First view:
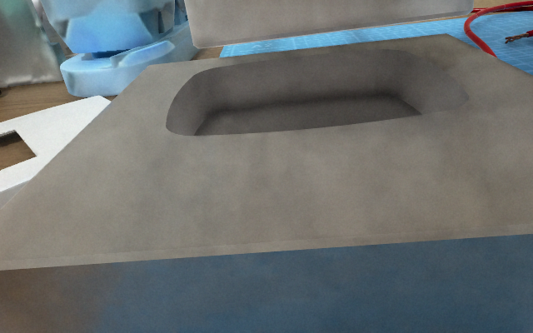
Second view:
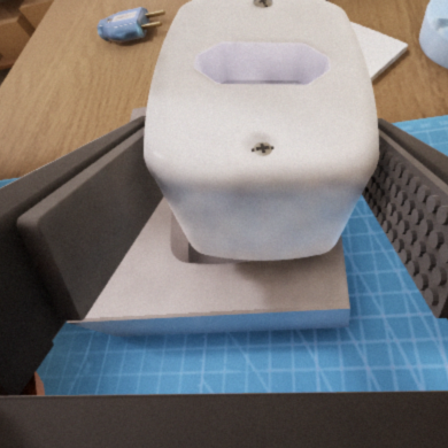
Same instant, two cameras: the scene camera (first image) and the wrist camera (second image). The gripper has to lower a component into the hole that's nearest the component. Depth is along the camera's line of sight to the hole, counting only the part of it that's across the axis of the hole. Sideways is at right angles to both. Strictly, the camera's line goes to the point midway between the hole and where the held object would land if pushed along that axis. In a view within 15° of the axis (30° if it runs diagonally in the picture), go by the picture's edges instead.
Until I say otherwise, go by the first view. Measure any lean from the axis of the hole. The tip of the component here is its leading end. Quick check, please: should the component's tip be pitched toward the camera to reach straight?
No
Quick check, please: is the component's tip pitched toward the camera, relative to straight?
Yes
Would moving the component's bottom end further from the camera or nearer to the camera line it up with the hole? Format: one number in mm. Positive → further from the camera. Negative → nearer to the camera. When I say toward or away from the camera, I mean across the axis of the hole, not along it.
-15.2
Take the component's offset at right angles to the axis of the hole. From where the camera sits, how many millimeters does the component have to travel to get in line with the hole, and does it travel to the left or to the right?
5.2 mm, to the left
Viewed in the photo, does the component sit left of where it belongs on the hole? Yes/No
No
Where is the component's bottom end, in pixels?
(320, 33)
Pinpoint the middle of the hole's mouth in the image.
(305, 83)
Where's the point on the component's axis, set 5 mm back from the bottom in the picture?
(319, 17)
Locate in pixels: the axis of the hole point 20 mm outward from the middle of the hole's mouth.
(301, 13)
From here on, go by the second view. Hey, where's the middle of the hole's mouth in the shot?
(238, 180)
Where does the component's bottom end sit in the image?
(263, 172)
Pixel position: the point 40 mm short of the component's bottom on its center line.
(263, 85)
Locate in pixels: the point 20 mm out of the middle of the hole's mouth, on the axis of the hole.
(223, 150)
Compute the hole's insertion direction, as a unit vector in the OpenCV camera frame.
[0.19, 0.47, 0.86]
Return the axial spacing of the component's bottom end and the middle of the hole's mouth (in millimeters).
11.0 mm
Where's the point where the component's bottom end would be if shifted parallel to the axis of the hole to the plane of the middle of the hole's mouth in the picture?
(269, 188)
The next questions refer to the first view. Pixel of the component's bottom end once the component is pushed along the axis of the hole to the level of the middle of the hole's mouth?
(321, 67)
